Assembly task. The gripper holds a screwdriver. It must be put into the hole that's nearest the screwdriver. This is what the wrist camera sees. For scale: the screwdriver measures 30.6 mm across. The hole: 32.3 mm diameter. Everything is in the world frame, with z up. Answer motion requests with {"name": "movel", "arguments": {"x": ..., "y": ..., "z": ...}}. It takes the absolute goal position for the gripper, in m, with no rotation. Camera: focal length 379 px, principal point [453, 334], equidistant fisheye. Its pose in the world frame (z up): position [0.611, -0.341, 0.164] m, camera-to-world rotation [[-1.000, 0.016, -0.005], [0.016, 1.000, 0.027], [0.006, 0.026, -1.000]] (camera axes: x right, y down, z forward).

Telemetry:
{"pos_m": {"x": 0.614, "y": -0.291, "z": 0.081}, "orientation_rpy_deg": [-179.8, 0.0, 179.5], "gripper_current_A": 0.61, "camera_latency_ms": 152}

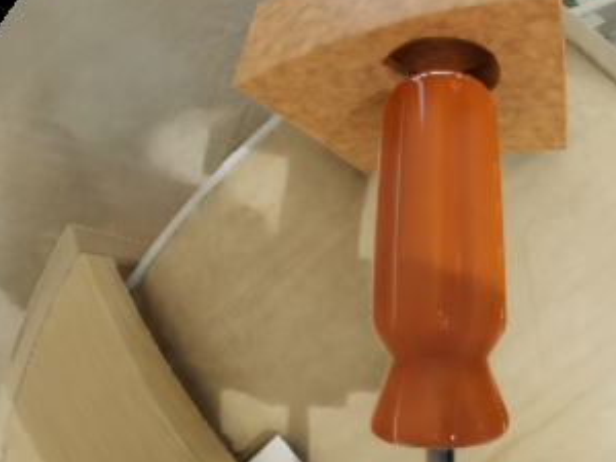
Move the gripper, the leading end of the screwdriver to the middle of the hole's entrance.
{"name": "movel", "arguments": {"x": 0.614, "y": -0.295, "z": 0.087}}
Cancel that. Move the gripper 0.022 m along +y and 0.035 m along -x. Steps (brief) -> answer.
Now at {"x": 0.614, "y": -0.291, "z": 0.081}
Move by {"x": -0.035, "y": 0.022, "z": 0.000}
x: 0.614 - 0.035 = 0.579
y: -0.291 + 0.022 = -0.269
z: 0.081 + 0.000 = 0.081
So: {"name": "movel", "arguments": {"x": 0.579, "y": -0.269, "z": 0.081}}
